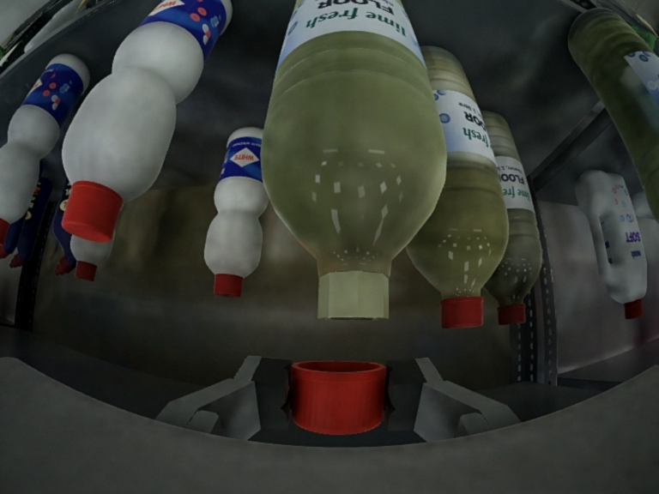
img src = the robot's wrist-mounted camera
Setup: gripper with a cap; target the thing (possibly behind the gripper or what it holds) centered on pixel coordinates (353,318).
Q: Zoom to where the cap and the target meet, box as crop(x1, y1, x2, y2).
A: crop(230, 250, 440, 460)
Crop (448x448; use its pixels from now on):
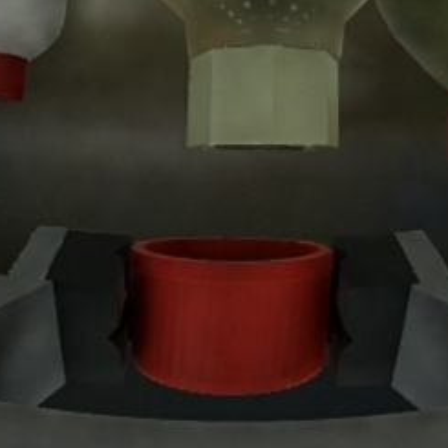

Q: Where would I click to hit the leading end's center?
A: [231, 248]

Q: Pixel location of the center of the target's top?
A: [262, 147]

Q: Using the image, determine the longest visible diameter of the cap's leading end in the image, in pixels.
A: 208

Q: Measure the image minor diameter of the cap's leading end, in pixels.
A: 26

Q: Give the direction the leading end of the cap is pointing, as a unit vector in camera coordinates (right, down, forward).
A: [0.02, -0.96, 0.29]

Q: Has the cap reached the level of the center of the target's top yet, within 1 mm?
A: No

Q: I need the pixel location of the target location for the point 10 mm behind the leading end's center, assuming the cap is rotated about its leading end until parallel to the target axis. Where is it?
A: [229, 311]

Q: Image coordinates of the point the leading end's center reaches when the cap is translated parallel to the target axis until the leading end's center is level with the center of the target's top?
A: [233, 144]

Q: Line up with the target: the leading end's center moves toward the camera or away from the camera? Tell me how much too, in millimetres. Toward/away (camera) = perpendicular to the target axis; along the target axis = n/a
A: Can't tell exactly from this view: probably between 4.0 mm away and 26.0 mm away. A closer look or another angle would help.

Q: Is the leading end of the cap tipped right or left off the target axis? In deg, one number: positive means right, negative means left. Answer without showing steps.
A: 0

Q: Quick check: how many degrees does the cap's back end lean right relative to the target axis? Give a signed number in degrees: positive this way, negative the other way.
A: 0

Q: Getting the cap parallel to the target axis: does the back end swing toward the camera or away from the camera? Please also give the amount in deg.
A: 1° toward
